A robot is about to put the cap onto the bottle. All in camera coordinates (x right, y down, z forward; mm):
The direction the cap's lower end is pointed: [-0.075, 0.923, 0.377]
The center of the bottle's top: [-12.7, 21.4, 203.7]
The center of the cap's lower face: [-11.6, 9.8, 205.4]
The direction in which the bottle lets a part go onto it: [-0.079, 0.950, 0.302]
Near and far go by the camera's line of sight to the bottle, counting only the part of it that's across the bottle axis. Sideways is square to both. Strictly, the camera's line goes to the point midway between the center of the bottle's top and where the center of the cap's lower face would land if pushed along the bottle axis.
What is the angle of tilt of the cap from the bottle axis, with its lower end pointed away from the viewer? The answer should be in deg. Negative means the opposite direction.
+4.5
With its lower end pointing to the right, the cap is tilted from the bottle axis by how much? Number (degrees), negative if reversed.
+0.3
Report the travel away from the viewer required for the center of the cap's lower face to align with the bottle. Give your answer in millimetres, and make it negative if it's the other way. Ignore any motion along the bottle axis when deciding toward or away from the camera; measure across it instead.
-5.1
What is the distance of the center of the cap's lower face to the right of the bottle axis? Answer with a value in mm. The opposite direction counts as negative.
+0.5
